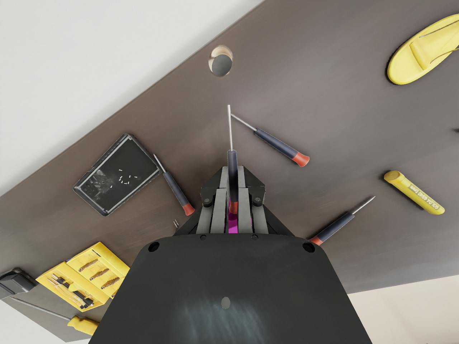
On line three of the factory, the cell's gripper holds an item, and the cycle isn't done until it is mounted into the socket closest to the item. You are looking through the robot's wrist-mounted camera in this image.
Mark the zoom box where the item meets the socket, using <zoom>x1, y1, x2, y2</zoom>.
<zoom>170, 150, 270, 250</zoom>
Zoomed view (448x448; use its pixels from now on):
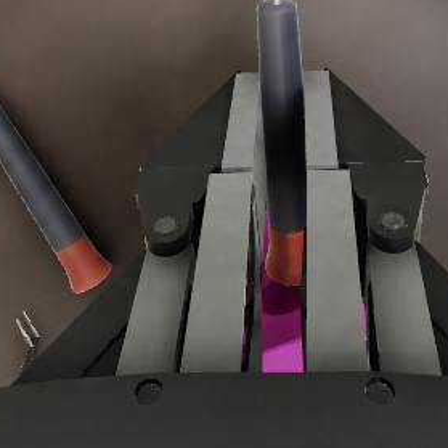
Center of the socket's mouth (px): [287, 292]
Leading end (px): [293, 265]
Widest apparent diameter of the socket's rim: 65 px
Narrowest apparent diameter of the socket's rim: 37 px
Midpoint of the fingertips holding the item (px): [284, 120]
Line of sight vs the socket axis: 56.5°
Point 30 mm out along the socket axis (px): [244, 202]
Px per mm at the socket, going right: 3.6
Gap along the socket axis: 3.2 mm
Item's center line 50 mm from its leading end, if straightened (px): [222, 113]
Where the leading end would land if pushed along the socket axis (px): [298, 274]

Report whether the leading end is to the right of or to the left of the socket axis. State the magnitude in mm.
Right, 4.8 mm

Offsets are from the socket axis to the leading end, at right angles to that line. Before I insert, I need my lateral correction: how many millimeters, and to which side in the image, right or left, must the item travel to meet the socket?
4.8 mm, left

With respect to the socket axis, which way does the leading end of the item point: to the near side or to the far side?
Far side

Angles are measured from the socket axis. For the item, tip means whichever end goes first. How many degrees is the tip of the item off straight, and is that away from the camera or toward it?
16.3°, away from the camera

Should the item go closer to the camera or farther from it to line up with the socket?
Closer

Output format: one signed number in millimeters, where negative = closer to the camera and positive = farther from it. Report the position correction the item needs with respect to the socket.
-5.6

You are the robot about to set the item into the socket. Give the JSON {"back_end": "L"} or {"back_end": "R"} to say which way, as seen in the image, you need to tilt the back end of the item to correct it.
{"back_end": "L"}

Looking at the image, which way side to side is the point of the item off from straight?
Left
